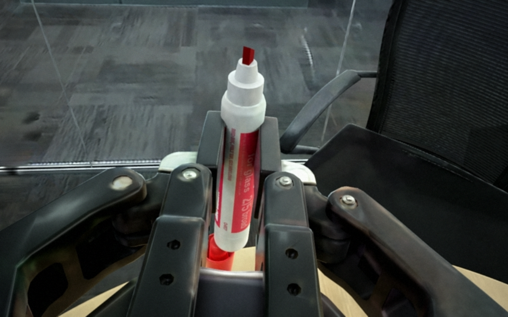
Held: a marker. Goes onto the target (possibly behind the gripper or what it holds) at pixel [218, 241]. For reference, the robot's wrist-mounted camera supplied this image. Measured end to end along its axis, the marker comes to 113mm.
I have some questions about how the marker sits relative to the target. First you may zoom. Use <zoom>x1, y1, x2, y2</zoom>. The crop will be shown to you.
<zoom>170, 190, 270, 290</zoom>
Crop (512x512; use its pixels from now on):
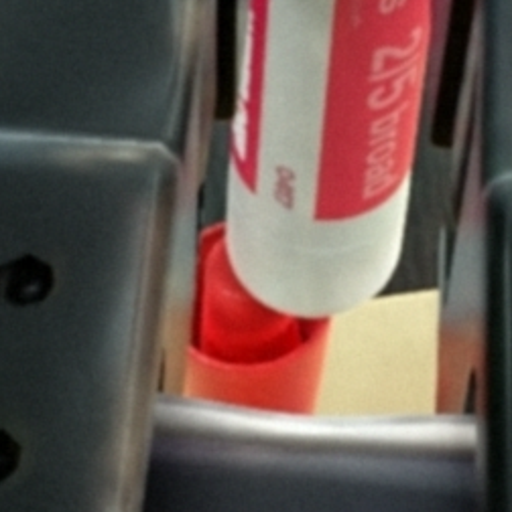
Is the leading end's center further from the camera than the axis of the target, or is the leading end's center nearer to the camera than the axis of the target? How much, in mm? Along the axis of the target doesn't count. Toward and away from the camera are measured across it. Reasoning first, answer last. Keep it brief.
Leading end at (312, 245), target at (247, 262)
Gap along the axis ≈ 1.6 mm
Pushed straight on, it lands at (312, 253)
Its miss has a component of 6.9 px further from the camera
Scale that way ≈ 7.95 px/mm
Offset = 6.9 / 7.95 = 0.9 mm
So: 0.9 mm further
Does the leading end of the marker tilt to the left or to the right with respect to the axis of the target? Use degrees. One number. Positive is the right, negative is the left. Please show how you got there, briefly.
Leading end at (312, 245)
30 mm back along its center line: (329, 65)
If it were straight, that would be at (313, 60)
The difference has a component of 16.3 px to the right
At about 10.59 px/mm, that's 16.3 / 10.59 = 1.5 mm
Its top leans asin(1.5 / 30) = 3° that way, so its leading end points to the left
So: -3
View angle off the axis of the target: 34°
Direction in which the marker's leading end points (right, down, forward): [-0.10, 0.71, 0.69]
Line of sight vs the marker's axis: 34°
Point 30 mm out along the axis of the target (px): (240, 80)
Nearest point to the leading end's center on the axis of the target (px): (246, 254)
